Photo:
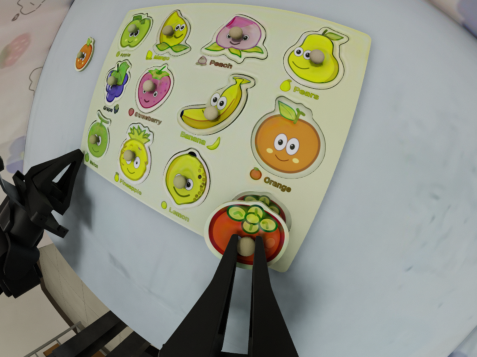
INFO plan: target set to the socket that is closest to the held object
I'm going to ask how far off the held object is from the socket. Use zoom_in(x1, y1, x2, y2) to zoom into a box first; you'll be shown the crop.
zoom_in(180, 160, 310, 290)
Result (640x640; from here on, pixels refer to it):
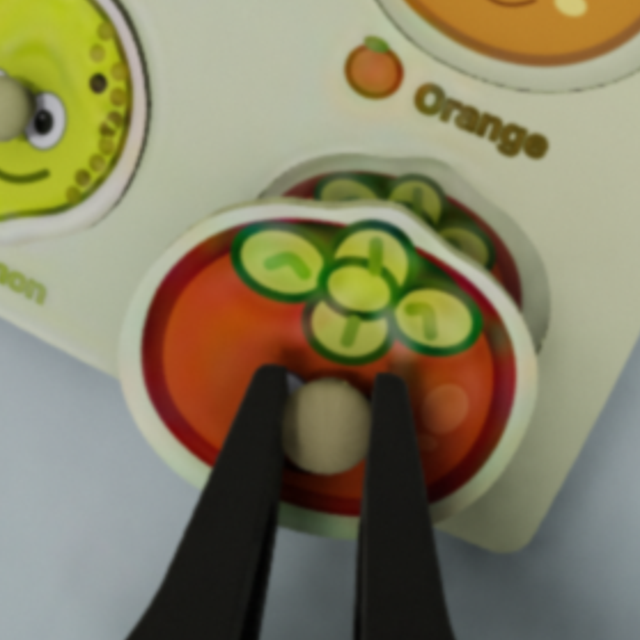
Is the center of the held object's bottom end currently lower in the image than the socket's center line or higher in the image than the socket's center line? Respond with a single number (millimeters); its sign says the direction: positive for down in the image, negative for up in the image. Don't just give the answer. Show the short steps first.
Leading end at [327, 368], socket at [384, 298]
Gap along the axis ≈ 38.7 mm
Pushed straight in, it lands at [384, 286]
Its miss has a component of 12.0 px up in the image
Scale that way ≈ 5.72 px/mm
Offset = 12.0 / 5.72 = 2.1 mm
=> -2.1
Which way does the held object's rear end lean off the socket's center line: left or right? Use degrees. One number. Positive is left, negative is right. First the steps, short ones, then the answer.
Leading end at [327, 368]
10 mm back along its center line: [321, 400]
If it were straight, that would be at [307, 396]
The difference has a component of 14.5 px right
At about 8.06 px/mm, that's 14.5 / 8.06 = 1.8 mm
Its rear end leans asin(1.8 / 10) = 10° that way, so its leading end points left
=> -10
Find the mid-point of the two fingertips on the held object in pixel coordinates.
[330, 386]
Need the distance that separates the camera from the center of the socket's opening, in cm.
17.0 cm
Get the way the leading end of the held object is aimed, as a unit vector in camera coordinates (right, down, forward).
[0.10, -0.14, 0.99]
